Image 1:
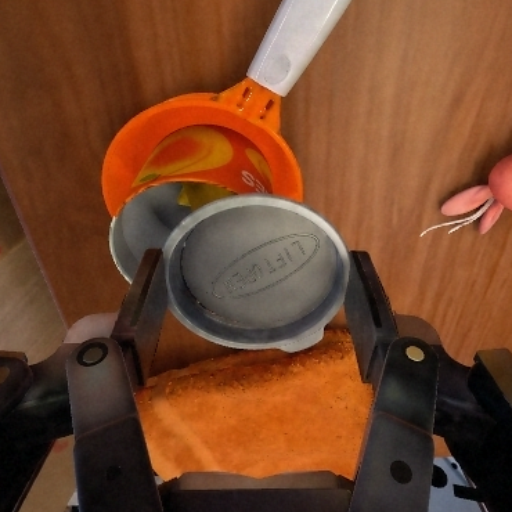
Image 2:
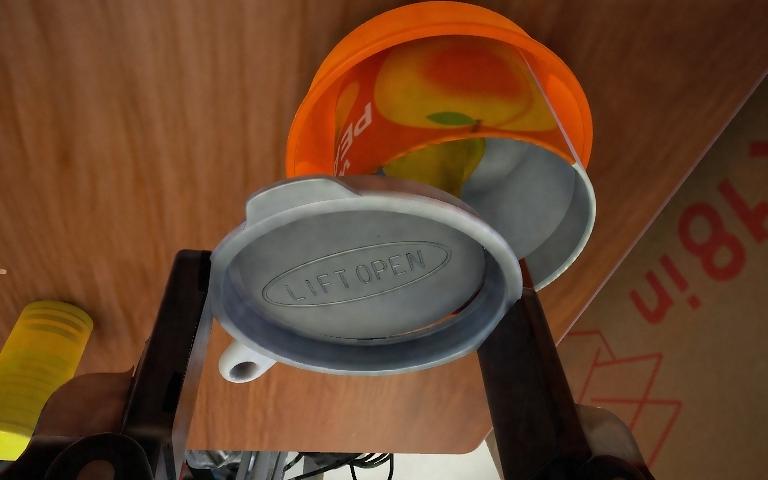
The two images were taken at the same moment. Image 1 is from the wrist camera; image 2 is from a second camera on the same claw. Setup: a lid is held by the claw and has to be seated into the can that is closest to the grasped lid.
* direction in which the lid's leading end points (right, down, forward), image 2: [-0.04, -0.76, 0.65]
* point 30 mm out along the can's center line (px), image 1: [180, 308]
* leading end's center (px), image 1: [256, 265]
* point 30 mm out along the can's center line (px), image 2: [486, 345]
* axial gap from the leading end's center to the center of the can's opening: 11.5 mm
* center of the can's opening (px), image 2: [462, 240]
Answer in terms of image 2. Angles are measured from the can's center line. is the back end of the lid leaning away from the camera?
yes
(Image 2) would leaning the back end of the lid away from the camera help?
no
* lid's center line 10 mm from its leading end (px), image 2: [364, 310]
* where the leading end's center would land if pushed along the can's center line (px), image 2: [363, 236]
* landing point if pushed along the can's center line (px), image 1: [257, 246]
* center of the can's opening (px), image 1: [194, 251]
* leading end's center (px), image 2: [364, 272]
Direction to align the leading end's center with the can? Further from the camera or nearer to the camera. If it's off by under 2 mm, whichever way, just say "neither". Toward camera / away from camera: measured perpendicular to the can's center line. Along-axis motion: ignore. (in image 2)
further
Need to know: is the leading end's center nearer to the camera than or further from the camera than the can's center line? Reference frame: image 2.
nearer
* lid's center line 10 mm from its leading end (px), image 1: [256, 283]
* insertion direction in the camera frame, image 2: [-0.05, -0.72, 0.69]
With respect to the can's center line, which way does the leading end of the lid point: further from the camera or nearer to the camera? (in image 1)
further
